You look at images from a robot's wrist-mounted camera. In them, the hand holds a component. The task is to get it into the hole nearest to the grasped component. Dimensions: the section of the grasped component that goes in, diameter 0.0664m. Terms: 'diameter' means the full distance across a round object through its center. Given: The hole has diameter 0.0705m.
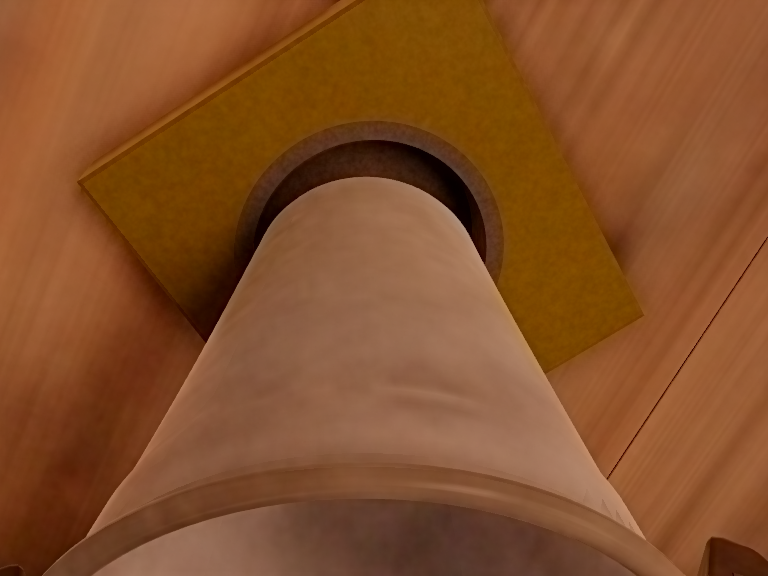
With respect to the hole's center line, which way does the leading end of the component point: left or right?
right

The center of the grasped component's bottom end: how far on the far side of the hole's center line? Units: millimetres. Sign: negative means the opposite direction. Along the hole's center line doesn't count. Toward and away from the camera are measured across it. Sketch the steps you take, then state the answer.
Leading end at (367,274), hole at (371,256)
Gap along the axis ≈ 16.0 mm
Pushed straight in, it lands at (360,255)
Its miss has a component of 5.0 px closer to the camera
Scale that way ≈ 3.13 px/mm
Offset = 5.0 / 3.13 = 1.6 mm
So: -1.6

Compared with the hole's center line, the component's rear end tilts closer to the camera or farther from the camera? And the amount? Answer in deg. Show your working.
Leading end at (367,274)
50 mm back along its center line: (366,390)
If it were straight, that would be at (393,354)
The difference has a component of 27.6 px farther from the camera
At about 3.88 px/mm, that's 27.6 / 3.88 = 7.1 mm
Its rear end leans asin(7.1 / 50) = 8° that way, so its leading end points closer to the camera
So: 8° farther

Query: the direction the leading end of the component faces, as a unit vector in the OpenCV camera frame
[-0.01, -0.54, 0.84]
